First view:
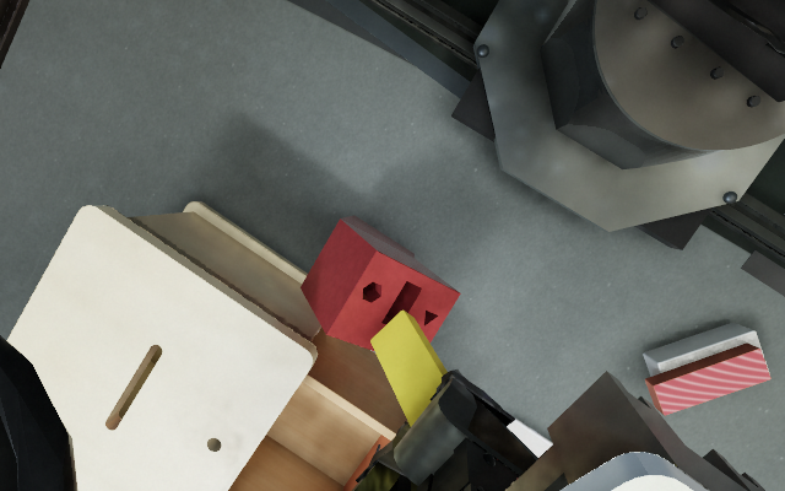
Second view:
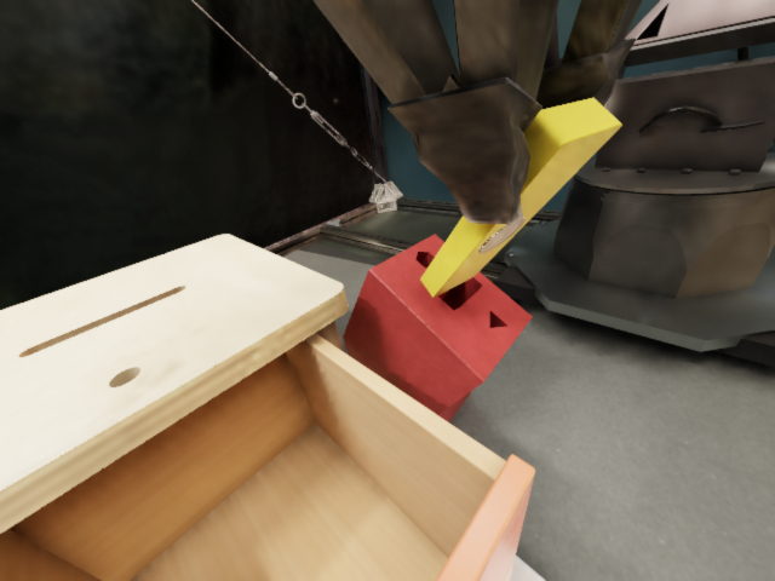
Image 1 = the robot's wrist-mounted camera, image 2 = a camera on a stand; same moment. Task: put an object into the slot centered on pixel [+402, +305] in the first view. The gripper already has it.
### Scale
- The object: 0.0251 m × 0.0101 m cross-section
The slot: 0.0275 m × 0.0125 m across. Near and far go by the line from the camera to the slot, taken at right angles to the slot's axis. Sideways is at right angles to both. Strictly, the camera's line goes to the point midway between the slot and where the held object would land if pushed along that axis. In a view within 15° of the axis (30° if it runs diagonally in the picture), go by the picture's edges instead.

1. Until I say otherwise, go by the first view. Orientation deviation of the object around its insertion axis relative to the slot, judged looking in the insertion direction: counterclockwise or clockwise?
clockwise
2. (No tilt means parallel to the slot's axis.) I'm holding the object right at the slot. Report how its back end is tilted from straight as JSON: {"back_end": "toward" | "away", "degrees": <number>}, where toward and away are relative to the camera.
{"back_end": "away", "degrees": 9}
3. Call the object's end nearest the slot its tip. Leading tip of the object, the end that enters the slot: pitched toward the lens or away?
Toward the lens
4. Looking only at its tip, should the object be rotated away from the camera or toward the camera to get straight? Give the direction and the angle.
Away from the camera, 9°
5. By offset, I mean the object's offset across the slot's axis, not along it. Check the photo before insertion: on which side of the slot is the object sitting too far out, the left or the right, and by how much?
The left, 13 mm
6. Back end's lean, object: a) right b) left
b
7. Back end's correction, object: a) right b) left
a
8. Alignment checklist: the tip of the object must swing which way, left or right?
left
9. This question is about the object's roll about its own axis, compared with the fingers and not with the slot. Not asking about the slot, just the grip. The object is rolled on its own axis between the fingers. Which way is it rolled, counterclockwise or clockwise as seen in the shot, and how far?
Clockwise, 11°
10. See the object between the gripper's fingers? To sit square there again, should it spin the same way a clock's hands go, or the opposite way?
It should spin the opposite way to a clock's hands, by 11°.
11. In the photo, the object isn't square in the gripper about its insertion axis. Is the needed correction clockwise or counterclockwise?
Counterclockwise
